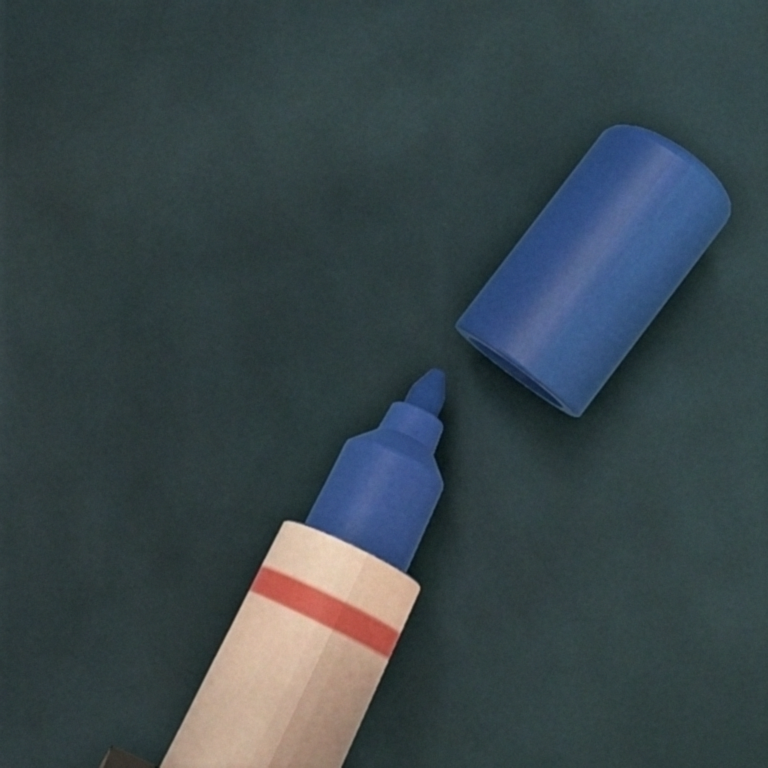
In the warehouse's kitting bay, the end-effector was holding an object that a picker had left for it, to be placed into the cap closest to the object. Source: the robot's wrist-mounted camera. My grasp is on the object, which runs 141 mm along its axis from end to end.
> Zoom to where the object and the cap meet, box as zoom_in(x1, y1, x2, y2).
zoom_in(310, 230, 690, 610)
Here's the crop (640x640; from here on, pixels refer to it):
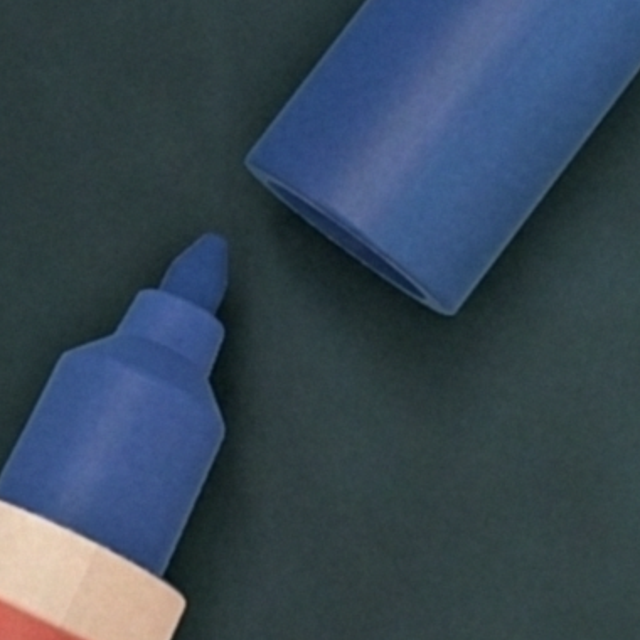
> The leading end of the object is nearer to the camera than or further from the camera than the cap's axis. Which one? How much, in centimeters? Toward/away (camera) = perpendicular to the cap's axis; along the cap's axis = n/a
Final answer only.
0.3 cm further
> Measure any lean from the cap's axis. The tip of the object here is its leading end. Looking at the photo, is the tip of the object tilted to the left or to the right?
To the left.
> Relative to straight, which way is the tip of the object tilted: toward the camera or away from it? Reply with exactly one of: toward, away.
away
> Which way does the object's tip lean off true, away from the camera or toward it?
Away
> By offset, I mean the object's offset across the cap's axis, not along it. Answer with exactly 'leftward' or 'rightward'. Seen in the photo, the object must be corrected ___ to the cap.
rightward
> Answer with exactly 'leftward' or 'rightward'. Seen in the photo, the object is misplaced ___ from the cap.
leftward
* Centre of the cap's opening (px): [345, 239]
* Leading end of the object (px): [217, 236]
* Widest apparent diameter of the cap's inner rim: 191 px
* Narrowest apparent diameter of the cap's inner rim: 15 px
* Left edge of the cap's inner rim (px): [268, 181]
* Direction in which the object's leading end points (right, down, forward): [0.42, -0.86, 0.29]
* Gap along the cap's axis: 0.5 cm
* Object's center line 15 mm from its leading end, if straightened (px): [97, 394]
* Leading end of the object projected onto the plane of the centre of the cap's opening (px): [261, 179]
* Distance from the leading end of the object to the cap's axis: 0.8 cm
